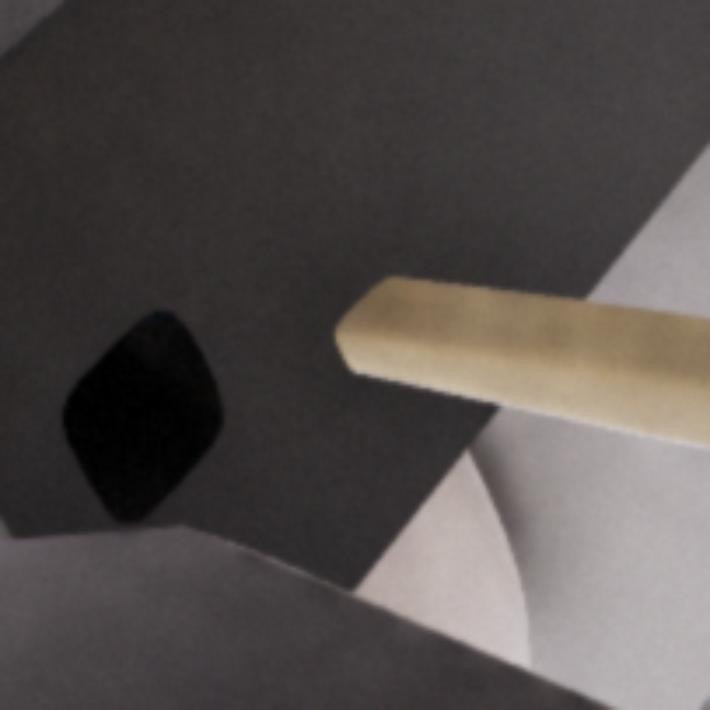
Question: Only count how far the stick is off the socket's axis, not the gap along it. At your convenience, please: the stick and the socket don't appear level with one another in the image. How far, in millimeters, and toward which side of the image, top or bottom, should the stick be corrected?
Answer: Toward the bottom, 7 mm
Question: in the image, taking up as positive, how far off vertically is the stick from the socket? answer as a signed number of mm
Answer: +7 mm
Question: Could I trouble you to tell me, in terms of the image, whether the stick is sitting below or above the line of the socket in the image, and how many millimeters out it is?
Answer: Above, 7 mm
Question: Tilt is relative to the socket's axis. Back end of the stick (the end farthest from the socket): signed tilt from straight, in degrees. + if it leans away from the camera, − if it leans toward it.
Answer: -6°
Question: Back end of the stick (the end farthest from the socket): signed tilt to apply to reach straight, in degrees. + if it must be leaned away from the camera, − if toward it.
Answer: 6°
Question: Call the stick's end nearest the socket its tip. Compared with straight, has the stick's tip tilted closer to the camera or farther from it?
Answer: Farther from the camera.
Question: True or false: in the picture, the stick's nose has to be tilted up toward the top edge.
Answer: False
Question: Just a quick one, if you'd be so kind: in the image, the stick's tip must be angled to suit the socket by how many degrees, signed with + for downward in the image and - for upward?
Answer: +3°
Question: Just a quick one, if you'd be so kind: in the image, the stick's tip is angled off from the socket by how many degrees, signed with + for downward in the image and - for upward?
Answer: -3°
